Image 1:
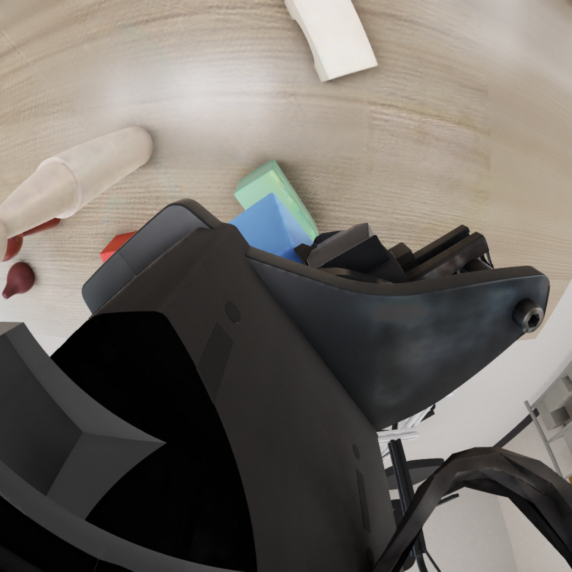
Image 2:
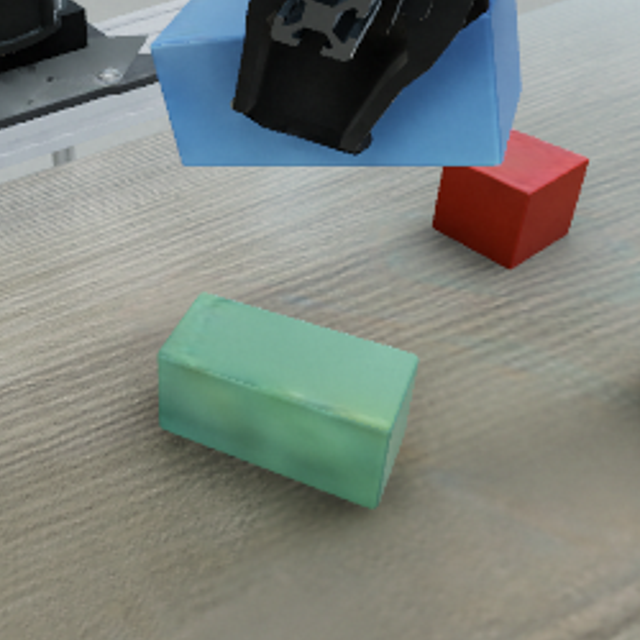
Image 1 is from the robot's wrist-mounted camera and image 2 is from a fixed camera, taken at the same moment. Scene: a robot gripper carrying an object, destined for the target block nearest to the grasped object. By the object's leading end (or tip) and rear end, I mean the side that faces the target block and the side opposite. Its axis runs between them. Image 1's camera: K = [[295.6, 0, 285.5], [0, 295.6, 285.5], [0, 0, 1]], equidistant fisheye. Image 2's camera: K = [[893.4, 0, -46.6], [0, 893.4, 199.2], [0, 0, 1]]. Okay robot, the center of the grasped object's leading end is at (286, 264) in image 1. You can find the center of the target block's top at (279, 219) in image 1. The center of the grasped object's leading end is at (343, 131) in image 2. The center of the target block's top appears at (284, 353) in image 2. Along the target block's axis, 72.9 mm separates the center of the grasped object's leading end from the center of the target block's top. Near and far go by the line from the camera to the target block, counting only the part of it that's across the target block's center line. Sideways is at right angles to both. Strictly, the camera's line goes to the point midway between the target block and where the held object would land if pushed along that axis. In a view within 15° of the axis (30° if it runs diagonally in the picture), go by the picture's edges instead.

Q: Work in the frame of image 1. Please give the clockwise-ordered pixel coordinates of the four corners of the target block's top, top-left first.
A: (232, 194), (274, 167), (322, 243), (283, 263)

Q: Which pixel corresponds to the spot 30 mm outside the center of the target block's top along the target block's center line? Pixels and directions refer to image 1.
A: (280, 241)

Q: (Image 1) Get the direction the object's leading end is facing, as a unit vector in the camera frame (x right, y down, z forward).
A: [-0.20, -0.70, 0.69]

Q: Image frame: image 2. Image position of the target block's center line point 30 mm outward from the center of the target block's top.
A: (291, 261)

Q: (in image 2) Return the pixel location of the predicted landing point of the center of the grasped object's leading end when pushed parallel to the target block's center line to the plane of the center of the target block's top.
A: (315, 388)

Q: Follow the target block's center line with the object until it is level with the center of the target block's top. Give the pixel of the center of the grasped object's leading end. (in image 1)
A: (281, 198)

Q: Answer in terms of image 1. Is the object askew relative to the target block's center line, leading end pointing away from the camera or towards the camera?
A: Towards

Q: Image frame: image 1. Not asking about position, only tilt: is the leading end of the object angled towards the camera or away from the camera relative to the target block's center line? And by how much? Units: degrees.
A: 9.1° towards

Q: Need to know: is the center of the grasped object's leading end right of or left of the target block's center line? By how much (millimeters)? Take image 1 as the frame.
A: 2.4 mm right

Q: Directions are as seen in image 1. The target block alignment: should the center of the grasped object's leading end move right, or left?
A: Left

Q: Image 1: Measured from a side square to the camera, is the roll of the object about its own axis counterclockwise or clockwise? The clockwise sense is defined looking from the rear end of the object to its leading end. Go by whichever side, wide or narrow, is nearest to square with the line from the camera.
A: Counterclockwise

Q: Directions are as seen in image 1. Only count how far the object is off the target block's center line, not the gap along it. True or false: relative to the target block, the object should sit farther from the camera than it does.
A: True

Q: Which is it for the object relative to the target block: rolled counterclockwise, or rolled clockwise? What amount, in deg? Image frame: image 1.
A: 1.2° counterclockwise

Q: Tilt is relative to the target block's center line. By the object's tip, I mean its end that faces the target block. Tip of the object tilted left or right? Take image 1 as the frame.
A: Left

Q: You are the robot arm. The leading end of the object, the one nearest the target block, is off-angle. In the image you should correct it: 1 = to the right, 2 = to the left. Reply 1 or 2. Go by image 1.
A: 1

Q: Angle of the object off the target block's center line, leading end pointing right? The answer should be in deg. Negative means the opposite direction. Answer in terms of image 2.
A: 12.7

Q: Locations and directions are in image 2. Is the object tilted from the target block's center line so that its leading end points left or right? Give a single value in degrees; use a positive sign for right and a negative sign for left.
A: 12.7
